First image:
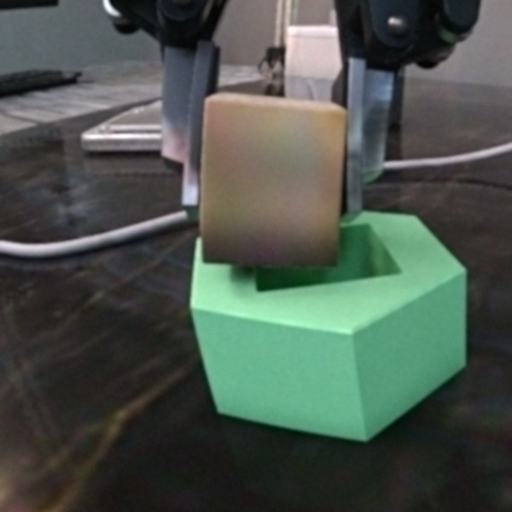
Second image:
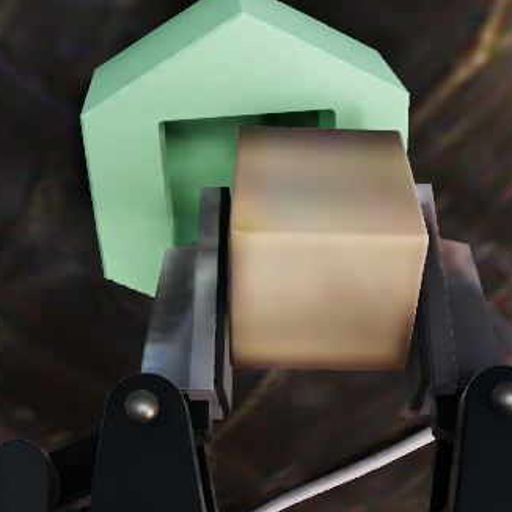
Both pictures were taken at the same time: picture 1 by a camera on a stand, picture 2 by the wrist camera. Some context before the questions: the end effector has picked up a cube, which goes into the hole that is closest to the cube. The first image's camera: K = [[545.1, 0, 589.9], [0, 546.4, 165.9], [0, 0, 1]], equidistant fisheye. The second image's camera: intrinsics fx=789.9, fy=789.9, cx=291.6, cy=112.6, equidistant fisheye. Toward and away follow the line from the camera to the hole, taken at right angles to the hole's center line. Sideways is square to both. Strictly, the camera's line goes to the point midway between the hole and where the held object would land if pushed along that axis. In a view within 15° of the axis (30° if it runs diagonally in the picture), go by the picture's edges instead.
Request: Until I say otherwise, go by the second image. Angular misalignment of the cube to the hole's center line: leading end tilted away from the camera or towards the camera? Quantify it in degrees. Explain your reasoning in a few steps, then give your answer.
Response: If it were straight, the cube would be seen about 29° from end-on
It's seen about 34° from end-on
Its tail end leans 34 - 29 = 5° away from the camera, so its leading end points towards the camera
So: towards, 5°
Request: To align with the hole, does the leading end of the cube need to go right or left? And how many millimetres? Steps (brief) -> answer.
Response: Leading end at (315, 192), hole at (251, 191)
Gap along the axis ≈ 3.3 mm
Pushed straight in, it lands at (313, 184)
Its miss has a component of 62.1 px right
Scale that way ≈ 5.04 px/mm
Offset = 62.1 / 5.04 = 12.3 mm
So: left, 12.3 mm
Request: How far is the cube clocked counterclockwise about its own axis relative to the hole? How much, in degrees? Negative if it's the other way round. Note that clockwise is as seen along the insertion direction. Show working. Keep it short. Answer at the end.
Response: Across its leading end, its midline runs from (237, 190) to (392, 193)
Matched to the hole, that would run from (237, 193) to (393, 190)
So it's rolled about 3° clockwise
So: -3
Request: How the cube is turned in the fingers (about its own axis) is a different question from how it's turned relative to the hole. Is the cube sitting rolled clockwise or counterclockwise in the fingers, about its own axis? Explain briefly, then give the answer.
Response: Across its leading end, its midline runs from (237, 190) to (392, 193)
Square in the fingers, that would run from (237, 193) to (393, 190)
So it's rolled about 3° clockwise
So: clockwise
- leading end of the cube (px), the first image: (269, 247)
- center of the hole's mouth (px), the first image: (319, 253)
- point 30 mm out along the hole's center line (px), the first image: (314, 130)
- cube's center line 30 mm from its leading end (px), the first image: (275, 117)
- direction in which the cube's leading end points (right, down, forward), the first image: [-0.14, 0.99, 0.10]
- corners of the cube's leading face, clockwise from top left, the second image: (238, 123), (401, 128), (385, 252), (237, 249)
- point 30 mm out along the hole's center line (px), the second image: (266, 275)
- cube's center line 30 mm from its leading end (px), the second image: (322, 293)
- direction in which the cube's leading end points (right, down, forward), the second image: [-0.01, -0.47, 0.88]
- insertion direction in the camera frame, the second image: [-0.13, -0.37, 0.92]
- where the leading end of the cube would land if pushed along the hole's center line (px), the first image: (270, 259)
